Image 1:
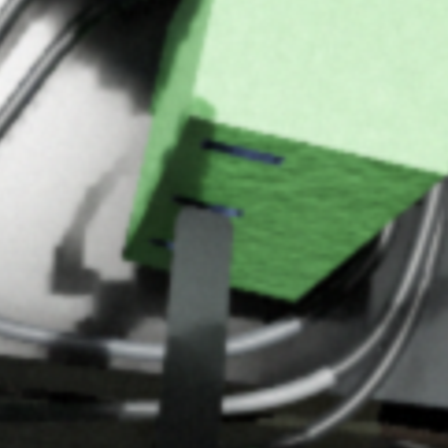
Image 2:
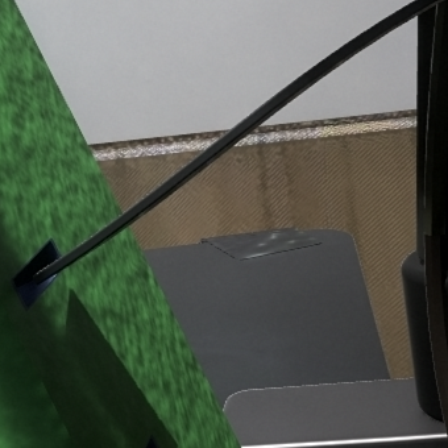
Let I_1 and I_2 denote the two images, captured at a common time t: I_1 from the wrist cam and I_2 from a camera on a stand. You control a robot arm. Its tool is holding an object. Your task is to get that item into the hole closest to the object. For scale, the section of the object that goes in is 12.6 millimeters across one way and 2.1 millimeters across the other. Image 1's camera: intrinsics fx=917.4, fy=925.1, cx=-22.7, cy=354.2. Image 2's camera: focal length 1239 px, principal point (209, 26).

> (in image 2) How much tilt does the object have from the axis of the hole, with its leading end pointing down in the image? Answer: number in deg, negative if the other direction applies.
+9
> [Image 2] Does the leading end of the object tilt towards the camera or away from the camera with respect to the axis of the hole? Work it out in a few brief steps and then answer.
If it were straight, the object would be seen about 67° from end-on
It's seen about 69° from end-on
Its tail end leans 69 - 67 = 2° away from the camera, so its leading end points towards the camera
So: towards
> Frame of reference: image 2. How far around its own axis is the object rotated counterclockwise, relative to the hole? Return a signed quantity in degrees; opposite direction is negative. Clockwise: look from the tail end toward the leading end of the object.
-8
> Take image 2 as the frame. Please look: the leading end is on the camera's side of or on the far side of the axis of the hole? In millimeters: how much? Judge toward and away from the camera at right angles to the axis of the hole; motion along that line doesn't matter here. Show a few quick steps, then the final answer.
Image 2: leading end at (48, 273), hole at (39, 272)
Image 1: leading end at (206, 211), hole at (207, 206)
Let g be the gap along the axis, d the offset away from image 2's camera, and s the offset downward in image 2
s ≈ 0.4 mm
In image 2 it looks 0.9 mm out along the axis: 0.92 g + 0.4 d = 0.9
In image 1 it looks 0.1 mm across the axis (right is positive): 0.94 d - 0.33 s = 0.1
Solving: g = 0.9 mm, d = 0.2 mm
So: 0.2 mm to the far side
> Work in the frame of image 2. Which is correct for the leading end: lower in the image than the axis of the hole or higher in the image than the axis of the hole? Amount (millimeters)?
0.4 mm lower
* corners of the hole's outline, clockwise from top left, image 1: (176, 195), (241, 210), (236, 216), (173, 201)
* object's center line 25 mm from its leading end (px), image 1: (196, 316)
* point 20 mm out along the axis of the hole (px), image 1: (188, 293)
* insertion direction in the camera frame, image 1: [0.24, -0.95, 0.21]
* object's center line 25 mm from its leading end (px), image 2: (229, 151)
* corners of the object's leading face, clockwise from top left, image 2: (29, 277), (60, 259), (66, 268), (35, 287)
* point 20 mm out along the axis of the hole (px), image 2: (195, 202)
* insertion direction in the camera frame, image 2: [-0.88, 0.43, 0.21]
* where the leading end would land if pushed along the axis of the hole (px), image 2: (42, 276)
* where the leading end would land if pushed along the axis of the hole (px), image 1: (207, 207)
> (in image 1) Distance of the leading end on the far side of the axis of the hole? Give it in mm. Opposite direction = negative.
+0.5
